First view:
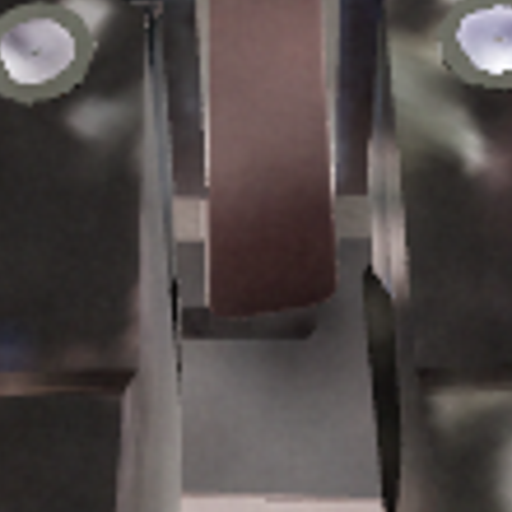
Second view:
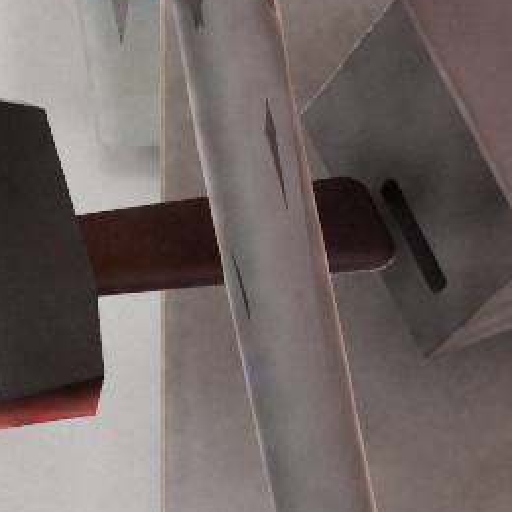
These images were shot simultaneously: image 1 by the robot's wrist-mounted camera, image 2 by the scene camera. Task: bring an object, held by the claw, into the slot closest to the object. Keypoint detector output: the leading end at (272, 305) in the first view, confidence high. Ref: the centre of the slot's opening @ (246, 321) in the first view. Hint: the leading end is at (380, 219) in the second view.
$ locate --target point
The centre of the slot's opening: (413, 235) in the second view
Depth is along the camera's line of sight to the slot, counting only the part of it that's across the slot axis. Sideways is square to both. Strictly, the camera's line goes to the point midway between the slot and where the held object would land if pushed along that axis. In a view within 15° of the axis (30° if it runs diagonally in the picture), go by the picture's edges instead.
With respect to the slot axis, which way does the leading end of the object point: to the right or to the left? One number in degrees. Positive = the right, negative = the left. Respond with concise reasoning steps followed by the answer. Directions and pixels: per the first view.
Leading end at (272, 305)
30 mm back along its center line: (265, 145)
If it were straight, that would be at (201, 158)
The difference has a component of 63.0 px to the right
At about 10.84 px/mm, that's 63.0 / 10.84 = 5.8 mm
Its back end leans asin(5.8 / 30) = 11° that way, so its leading end points to the left
=> -11

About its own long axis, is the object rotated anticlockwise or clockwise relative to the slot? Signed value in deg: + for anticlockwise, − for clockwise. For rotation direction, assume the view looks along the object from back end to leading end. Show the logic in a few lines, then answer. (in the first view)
Across its leading end, its midline runs from (212, 314) to (332, 295)
Matched to the slot, that would run from (211, 299) to (333, 310)
So it's rolled about 16° anticlockwise
=> 16
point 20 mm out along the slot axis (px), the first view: (199, 231)
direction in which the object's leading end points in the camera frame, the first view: [0.11, 0.53, 0.84]
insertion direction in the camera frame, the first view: [0.31, 0.49, 0.81]
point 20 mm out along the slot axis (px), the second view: (276, 281)
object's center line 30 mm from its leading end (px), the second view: (149, 248)
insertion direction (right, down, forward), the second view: [0.82, -0.29, 0.49]
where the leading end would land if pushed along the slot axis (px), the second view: (398, 214)
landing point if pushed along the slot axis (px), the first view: (277, 316)

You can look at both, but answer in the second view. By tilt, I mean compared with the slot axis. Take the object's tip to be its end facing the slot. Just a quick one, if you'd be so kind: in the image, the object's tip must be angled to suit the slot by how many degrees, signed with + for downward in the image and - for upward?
-10°

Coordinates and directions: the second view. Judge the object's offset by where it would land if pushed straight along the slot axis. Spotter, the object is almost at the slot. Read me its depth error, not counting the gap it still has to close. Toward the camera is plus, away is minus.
-1.6 mm

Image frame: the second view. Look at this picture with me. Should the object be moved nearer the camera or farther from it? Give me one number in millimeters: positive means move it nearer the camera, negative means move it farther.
+1.6 mm
